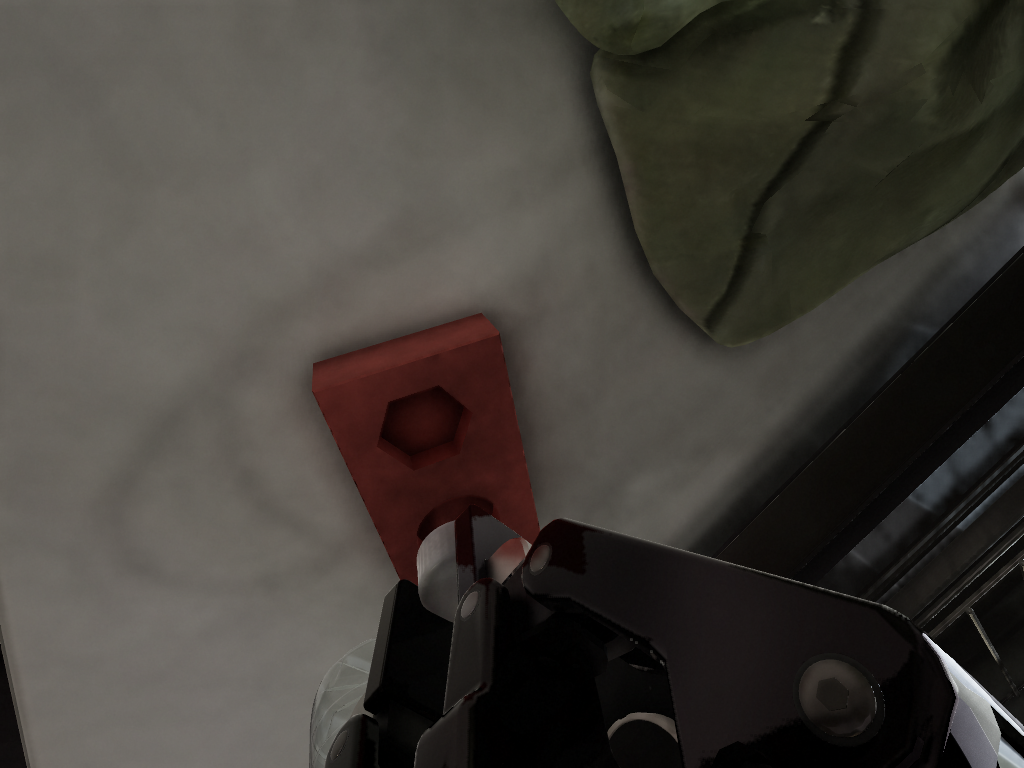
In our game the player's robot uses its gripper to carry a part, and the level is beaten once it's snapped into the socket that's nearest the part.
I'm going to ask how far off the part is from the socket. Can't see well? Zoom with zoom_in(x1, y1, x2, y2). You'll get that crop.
zoom_in(310, 450, 530, 670)
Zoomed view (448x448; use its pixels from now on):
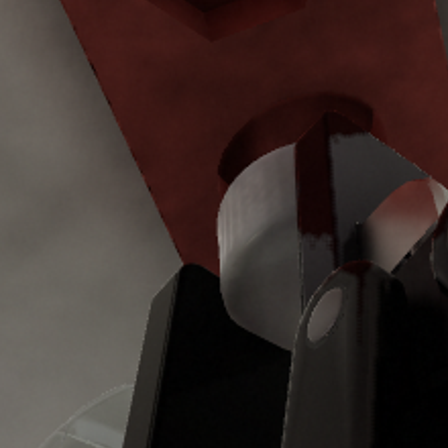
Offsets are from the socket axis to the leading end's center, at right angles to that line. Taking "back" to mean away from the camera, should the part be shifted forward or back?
back
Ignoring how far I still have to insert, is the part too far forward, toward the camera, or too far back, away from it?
It's too far forward.
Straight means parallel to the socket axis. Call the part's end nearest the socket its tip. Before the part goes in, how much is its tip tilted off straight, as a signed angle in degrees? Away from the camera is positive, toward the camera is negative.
+7°
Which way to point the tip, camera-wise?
Toward the camera.
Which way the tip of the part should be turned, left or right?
It should be turned to the left.
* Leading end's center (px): [310, 217]
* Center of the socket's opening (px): [304, 163]
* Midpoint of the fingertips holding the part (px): [295, 234]
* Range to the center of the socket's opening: 16.5 cm
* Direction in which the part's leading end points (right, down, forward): [-0.20, -0.36, 0.91]
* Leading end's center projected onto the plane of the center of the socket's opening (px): [286, 146]
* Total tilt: 10°
